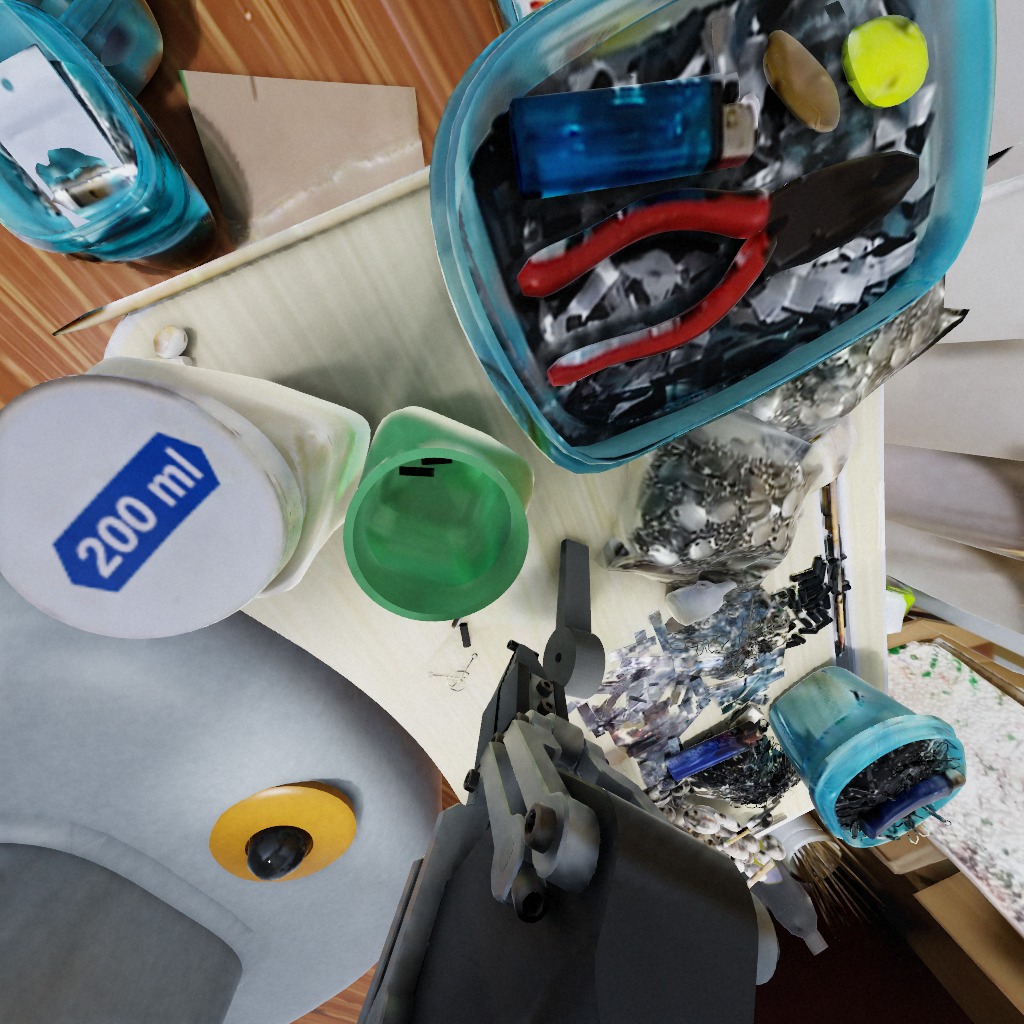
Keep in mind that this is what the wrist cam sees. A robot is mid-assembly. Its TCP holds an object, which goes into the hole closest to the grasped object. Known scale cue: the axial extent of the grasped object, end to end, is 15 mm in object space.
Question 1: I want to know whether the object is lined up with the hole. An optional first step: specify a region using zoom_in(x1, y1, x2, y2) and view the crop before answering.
zoom_in(490, 600, 600, 710)
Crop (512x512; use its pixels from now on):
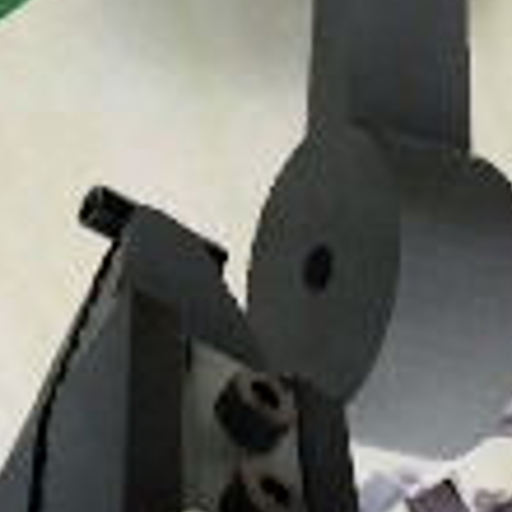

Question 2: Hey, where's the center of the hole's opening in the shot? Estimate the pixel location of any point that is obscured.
(317, 269)

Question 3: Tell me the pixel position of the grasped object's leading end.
(214, 267)

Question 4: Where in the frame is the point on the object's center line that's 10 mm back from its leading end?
(130, 224)

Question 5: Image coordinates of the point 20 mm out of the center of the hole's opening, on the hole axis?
(155, 228)

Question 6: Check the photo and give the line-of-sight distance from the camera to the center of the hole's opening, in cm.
20.2 cm

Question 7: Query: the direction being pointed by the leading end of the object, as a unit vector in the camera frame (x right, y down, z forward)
[0.85, 0.50, 0.18]

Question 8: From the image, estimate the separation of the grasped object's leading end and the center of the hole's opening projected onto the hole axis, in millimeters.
16.4

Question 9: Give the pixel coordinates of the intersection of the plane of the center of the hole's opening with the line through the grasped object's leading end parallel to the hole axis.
(351, 301)

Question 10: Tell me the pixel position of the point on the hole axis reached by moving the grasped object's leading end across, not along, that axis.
(185, 236)

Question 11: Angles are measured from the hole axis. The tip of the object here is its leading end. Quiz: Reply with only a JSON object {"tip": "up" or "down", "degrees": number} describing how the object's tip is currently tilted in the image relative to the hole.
{"tip": "down", "degrees": 11}

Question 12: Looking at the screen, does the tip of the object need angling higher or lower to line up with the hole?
Higher

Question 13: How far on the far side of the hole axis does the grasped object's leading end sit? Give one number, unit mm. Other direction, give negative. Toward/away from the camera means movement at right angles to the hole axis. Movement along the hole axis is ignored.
-7.9

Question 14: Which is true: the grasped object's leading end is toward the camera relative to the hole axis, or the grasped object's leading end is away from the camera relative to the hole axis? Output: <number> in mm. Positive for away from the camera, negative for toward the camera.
-7.9
